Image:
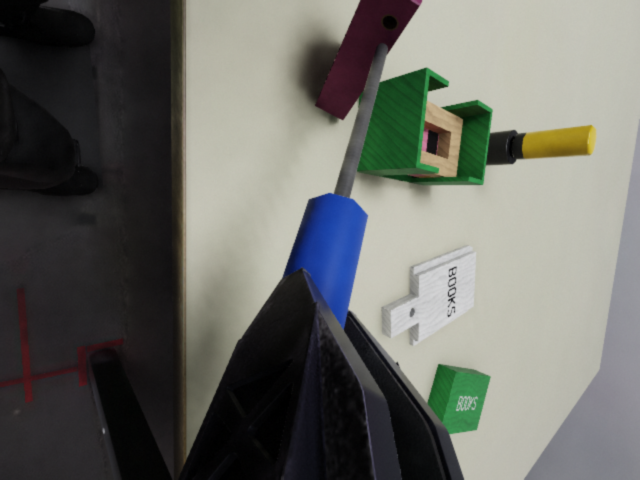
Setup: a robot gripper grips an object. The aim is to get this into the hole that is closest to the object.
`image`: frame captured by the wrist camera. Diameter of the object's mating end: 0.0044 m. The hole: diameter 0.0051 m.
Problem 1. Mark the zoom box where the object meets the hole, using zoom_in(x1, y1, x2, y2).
zoom_in(290, 0, 450, 160)
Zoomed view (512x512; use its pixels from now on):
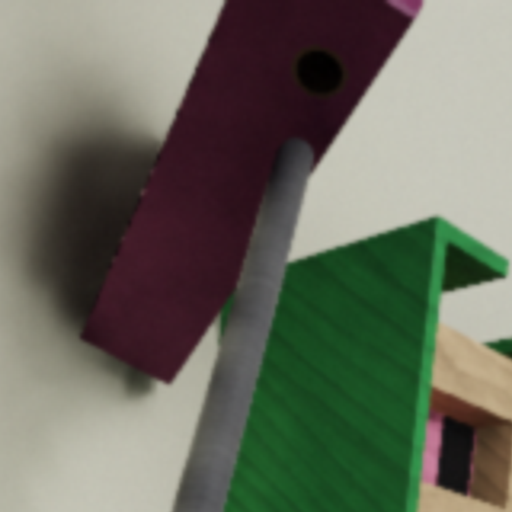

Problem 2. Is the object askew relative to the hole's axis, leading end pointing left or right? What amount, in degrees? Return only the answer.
4° left

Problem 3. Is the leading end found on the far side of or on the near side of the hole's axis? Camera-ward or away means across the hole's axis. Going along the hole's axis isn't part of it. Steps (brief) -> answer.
Leading end at [296, 150], hole at [319, 72]
Gap along the axis ≈ 1.5 mm
Pushed straight in, it lands at [301, 139]
Its miss has a component of 68.0 px to the far side
Scale that way ≈ 7.38 px/mm
Offset = 68.0 / 7.38 = 9.2 mm
So: far side

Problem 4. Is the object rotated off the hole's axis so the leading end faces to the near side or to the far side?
far side

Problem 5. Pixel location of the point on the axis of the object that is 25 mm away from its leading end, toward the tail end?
[261, 279]

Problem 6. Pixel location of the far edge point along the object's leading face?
[290, 167]

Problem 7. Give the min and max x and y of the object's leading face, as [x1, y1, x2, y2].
[278, 131, 314, 168]

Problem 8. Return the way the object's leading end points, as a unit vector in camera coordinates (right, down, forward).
[0.24, -0.83, 0.49]

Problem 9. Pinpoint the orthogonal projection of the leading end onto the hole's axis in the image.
[314, 84]
